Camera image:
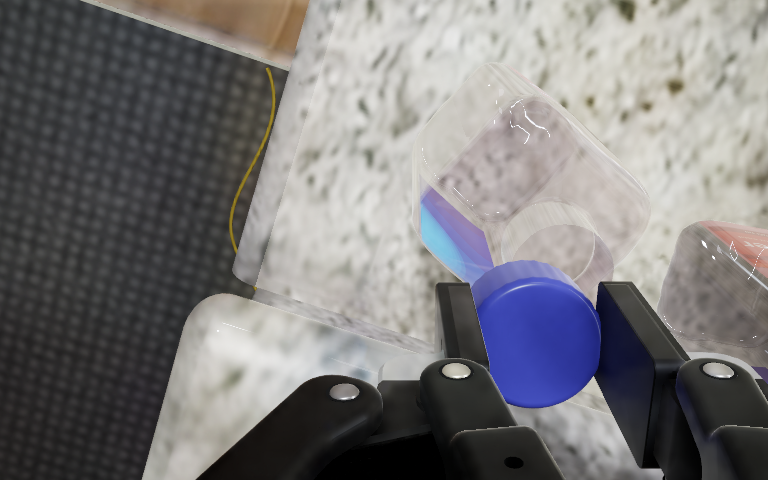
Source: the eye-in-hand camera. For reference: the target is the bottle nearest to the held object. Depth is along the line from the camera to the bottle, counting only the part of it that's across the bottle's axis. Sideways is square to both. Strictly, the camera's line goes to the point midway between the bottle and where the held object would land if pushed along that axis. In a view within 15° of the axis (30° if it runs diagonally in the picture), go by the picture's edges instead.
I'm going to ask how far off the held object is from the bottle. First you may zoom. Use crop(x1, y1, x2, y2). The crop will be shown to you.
crop(380, 130, 660, 410)
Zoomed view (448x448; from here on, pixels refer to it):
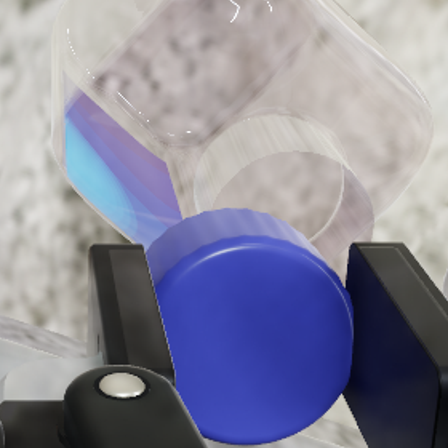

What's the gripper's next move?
Tilt the held object's rear end 4 degrees left and 6 degrees away from the camera, pivoting on its leading end. Move the held object 13.0 mm right and 3.1 mm toward the camera. Then guide it straight on.
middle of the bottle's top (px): (290, 230)
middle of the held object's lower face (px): (229, 309)
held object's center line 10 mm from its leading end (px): (241, 330)
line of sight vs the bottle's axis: 23 degrees
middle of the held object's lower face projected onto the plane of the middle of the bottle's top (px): (218, 278)
